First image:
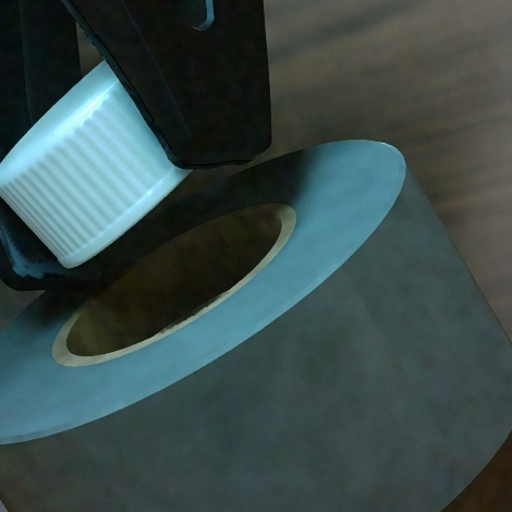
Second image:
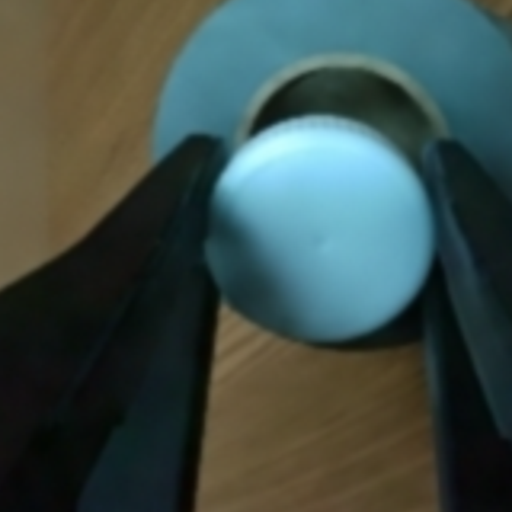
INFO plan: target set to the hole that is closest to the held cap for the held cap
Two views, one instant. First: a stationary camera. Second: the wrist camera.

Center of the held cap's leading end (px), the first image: x=153, y=186
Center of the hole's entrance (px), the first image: x=173, y=283
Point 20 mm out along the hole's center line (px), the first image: x=93, y=152
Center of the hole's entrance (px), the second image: x=339, y=163
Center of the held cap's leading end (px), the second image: x=320, y=217
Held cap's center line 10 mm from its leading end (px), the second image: x=320, y=232
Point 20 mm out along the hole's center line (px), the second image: x=307, y=184
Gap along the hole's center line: 11 mm
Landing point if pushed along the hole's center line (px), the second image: x=336, y=202
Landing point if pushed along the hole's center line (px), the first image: x=195, y=256

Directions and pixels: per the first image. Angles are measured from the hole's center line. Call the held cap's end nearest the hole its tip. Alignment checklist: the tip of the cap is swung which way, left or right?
right

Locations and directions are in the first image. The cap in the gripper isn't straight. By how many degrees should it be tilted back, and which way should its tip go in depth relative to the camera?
7°, tip away from the camera

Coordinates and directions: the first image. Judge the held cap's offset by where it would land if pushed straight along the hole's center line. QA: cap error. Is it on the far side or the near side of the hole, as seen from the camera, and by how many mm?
Far side, 5 mm

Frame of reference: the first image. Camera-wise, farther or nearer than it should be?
Farther

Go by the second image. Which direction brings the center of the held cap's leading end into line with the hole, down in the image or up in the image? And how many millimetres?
7 mm up
